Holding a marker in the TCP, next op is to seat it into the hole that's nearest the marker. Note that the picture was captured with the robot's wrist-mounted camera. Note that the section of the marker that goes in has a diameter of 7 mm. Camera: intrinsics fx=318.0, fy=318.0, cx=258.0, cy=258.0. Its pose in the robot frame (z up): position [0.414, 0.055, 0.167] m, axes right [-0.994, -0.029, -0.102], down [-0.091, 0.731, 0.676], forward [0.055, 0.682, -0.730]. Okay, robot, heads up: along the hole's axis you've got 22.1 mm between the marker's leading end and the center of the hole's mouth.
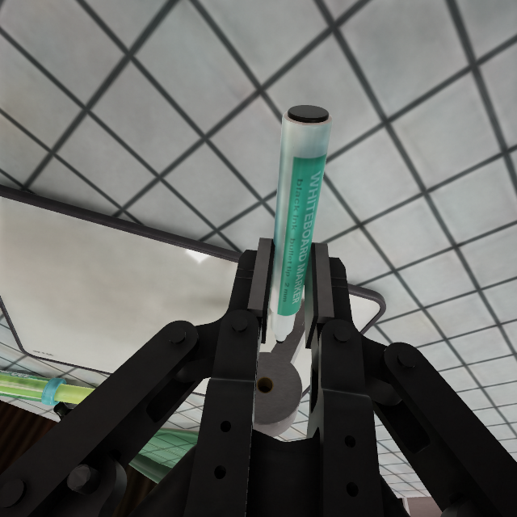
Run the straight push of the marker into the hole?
Not yet. Move the marker 5.4 mm to the left and 14.4 mm toward the viewer. Then slide it straight in.
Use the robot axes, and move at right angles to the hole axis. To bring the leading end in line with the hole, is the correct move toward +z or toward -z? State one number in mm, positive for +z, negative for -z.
+14.2
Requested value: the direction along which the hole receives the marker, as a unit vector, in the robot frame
[0.00, 1.00, 0.00]
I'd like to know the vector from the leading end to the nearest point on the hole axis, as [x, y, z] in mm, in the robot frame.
[5.9, 0.0, 14.2]
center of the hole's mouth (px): (265, 384)
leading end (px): (279, 343)
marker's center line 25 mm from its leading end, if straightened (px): (283, 316)
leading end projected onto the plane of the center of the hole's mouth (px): (276, 363)
